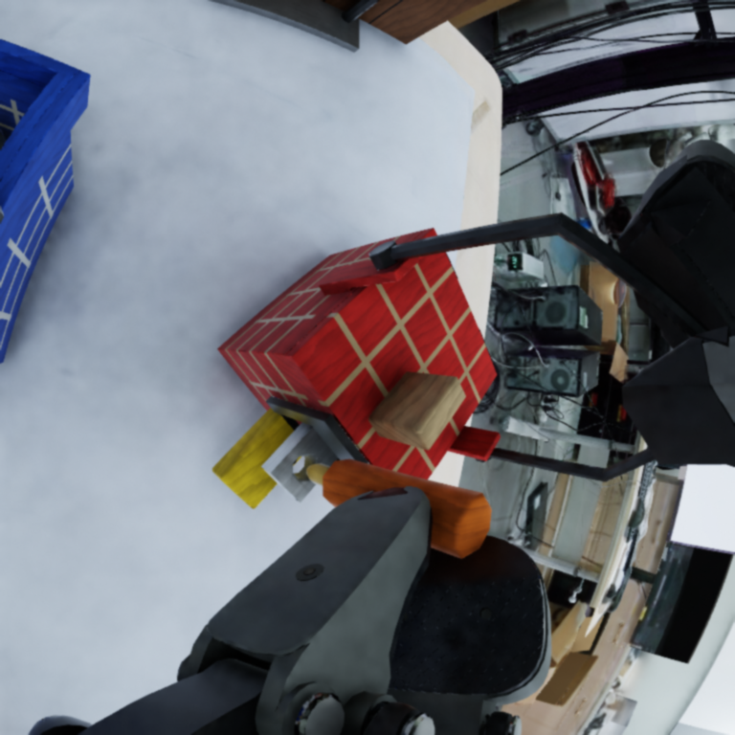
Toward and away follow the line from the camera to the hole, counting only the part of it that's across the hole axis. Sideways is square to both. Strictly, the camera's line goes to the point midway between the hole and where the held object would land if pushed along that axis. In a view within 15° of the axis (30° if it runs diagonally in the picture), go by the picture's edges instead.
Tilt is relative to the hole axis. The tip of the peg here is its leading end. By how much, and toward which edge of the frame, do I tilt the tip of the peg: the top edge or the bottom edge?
3.9° toward the top edge
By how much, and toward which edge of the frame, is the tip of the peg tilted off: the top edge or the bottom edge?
3.9° toward the bottom edge
